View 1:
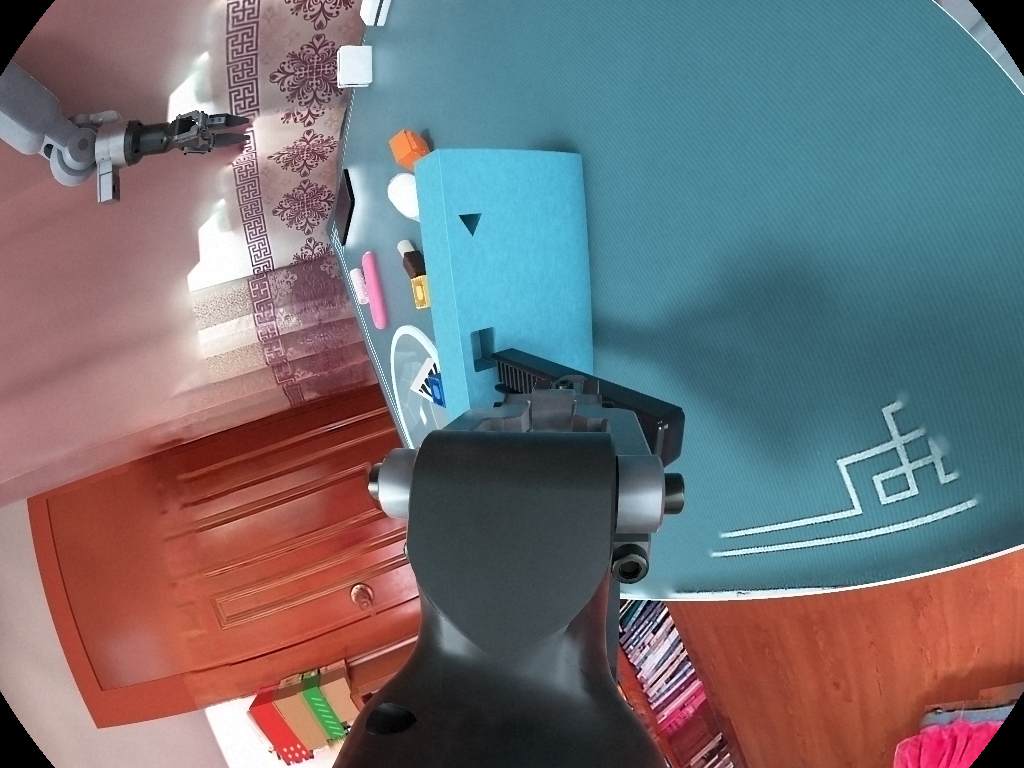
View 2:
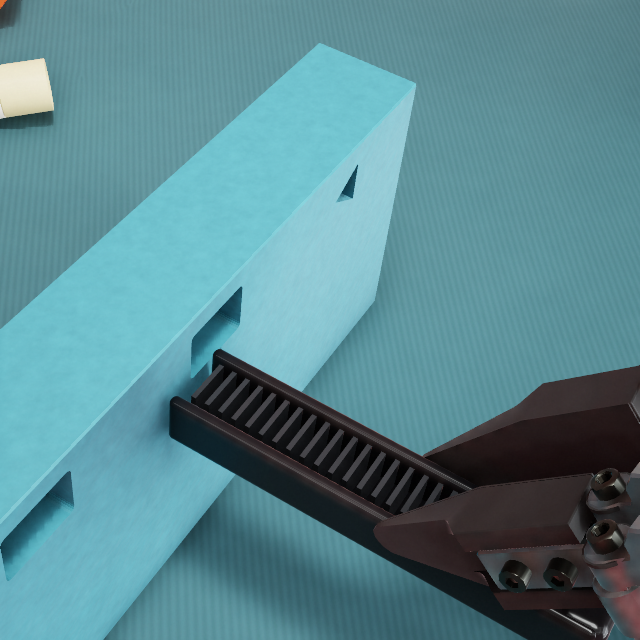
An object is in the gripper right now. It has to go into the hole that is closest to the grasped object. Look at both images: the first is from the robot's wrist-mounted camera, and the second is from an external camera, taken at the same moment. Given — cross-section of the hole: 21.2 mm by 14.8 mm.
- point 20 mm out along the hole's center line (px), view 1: (506, 357)
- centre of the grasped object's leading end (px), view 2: (192, 391)
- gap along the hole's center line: 0.0017 m
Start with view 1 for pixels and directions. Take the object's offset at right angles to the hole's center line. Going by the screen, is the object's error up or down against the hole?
The error is down on the screen.
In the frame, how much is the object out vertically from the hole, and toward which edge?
5.6 mm, toward the bottom edge
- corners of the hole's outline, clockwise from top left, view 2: (242, 283), (239, 326), (190, 380), (191, 338)
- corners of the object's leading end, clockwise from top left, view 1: (489, 353), (512, 346), (515, 383), (493, 390)
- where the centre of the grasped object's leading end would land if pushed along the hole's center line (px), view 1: (501, 367)
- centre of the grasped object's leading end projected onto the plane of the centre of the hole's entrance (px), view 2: (186, 387)
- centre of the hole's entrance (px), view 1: (485, 349)
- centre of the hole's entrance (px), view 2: (216, 332)
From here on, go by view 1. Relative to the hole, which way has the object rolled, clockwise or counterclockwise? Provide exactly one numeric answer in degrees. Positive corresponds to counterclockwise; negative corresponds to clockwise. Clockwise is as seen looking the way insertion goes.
0
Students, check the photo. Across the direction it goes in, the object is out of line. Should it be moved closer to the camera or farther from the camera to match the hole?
Closer
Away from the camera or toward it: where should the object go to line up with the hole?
Toward it
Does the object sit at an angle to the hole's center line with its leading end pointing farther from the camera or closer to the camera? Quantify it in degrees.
1° closer
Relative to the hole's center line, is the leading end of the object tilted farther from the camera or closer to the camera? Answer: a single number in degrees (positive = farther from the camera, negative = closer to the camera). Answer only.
-1
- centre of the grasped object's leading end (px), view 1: (503, 368)
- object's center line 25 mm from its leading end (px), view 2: (283, 441)
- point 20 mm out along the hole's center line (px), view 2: (289, 369)
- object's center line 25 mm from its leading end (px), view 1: (532, 381)
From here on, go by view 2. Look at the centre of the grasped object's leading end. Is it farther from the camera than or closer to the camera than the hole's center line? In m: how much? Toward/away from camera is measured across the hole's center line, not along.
0.0003 m closer
